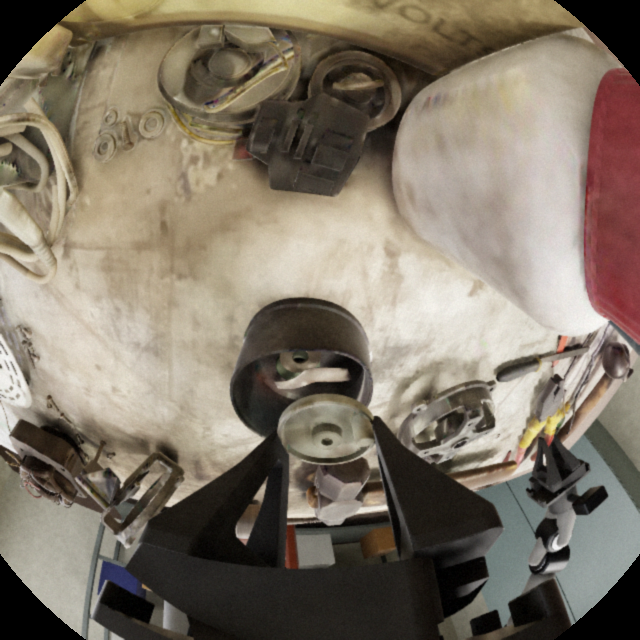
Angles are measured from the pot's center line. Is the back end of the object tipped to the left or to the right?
left

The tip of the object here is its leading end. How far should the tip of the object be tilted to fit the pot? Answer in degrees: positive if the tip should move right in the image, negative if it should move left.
-10°

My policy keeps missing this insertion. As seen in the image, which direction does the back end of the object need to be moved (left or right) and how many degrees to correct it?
Right, 10 degrees

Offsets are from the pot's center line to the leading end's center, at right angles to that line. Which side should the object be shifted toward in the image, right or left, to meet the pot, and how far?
Left, 9.9 mm

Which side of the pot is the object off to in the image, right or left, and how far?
Right, 9.9 mm

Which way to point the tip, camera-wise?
Toward the camera.

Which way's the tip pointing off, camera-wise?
Away from the camera.

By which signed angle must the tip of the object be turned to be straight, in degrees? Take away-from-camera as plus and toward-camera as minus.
-5°
